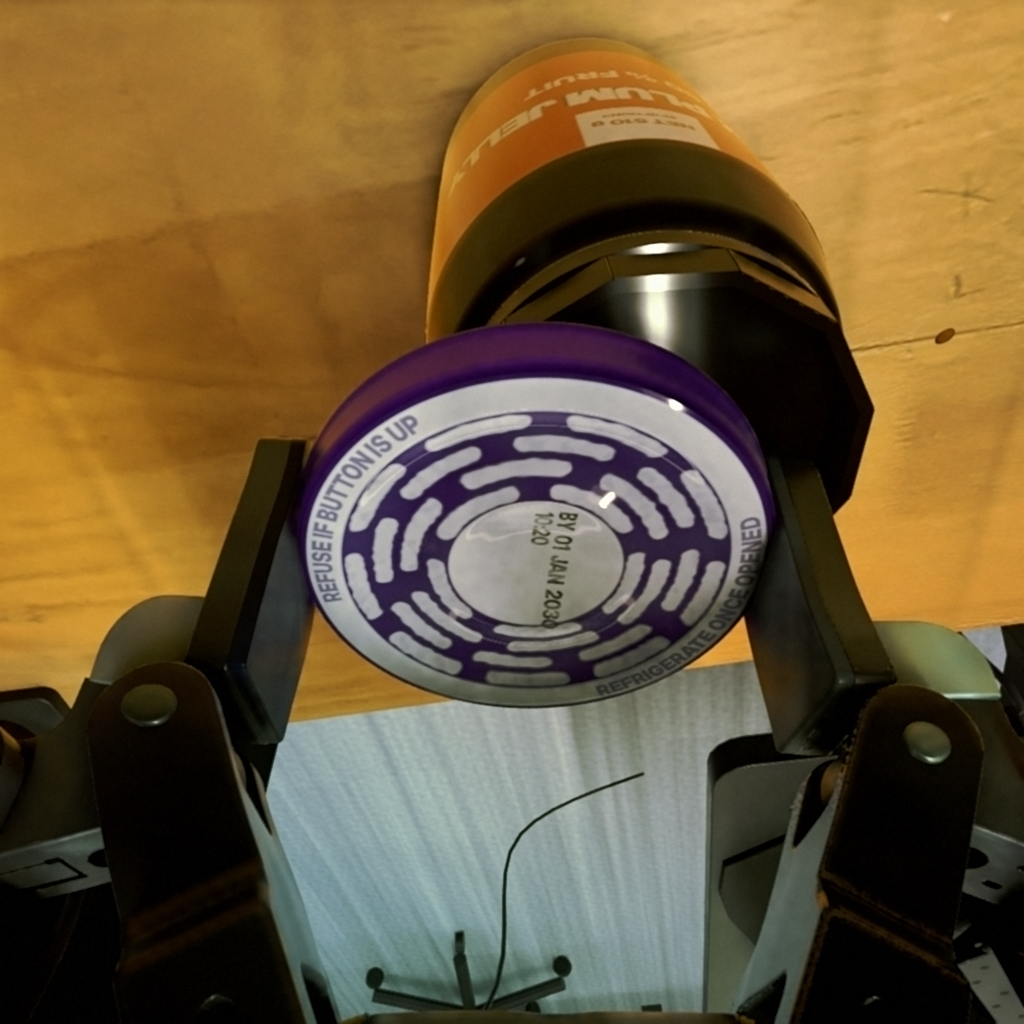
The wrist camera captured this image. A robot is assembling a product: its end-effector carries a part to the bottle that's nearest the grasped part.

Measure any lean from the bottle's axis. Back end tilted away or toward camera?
away
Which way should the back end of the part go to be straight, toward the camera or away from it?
Toward the camera, by 2°.
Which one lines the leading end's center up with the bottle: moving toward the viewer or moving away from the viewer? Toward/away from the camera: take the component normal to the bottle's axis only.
Toward
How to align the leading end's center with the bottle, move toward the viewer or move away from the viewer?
Toward
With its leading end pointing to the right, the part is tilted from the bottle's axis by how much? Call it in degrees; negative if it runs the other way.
1
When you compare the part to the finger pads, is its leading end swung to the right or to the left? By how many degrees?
Left, 1°
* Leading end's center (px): (534, 526)
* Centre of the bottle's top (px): (661, 468)
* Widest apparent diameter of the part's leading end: 464 px
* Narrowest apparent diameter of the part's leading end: 348 px
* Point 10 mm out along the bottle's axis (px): (673, 511)
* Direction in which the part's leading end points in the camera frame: [-0.01, -0.66, 0.75]
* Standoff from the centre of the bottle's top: 3.6 mm
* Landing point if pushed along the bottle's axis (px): (532, 510)
